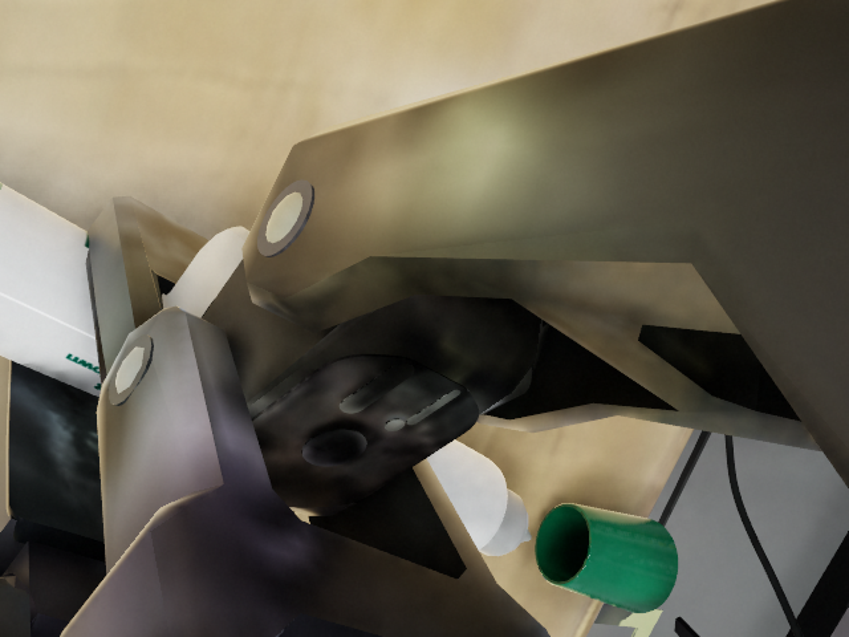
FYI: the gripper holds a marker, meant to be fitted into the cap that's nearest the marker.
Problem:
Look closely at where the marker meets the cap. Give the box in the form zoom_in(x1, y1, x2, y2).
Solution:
zoom_in(410, 387, 660, 637)
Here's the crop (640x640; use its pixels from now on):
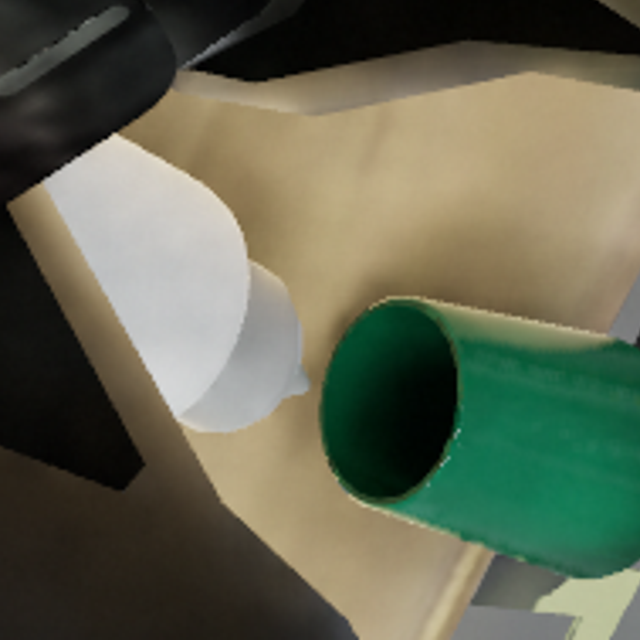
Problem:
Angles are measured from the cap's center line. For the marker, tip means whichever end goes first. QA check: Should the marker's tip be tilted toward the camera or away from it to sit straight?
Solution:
The tip should be tilted 5° toward the camera.
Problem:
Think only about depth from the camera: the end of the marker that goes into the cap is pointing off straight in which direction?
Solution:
Away from the camera
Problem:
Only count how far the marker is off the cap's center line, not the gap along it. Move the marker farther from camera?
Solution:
No
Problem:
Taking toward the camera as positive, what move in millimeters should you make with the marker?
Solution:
1 mm
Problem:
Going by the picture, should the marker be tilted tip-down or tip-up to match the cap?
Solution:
tip-up
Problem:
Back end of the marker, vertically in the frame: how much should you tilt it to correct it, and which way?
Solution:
8°, down
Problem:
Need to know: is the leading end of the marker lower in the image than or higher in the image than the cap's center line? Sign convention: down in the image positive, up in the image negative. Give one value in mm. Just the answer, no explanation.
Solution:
1
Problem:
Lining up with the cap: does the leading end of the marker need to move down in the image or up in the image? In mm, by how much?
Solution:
up, 1 mm
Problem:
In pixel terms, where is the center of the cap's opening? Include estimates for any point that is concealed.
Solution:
x=388, y=400
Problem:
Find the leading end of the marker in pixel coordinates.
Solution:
x=304, y=385
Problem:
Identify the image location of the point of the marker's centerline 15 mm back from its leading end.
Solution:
x=161, y=312
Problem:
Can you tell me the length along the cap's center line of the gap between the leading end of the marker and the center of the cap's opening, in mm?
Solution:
7 mm
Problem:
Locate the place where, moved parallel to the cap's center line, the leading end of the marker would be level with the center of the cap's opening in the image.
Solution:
x=379, y=405
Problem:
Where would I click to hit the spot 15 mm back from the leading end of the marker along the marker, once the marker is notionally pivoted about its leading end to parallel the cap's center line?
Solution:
x=138, y=340
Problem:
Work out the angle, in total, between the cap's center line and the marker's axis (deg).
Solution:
10°
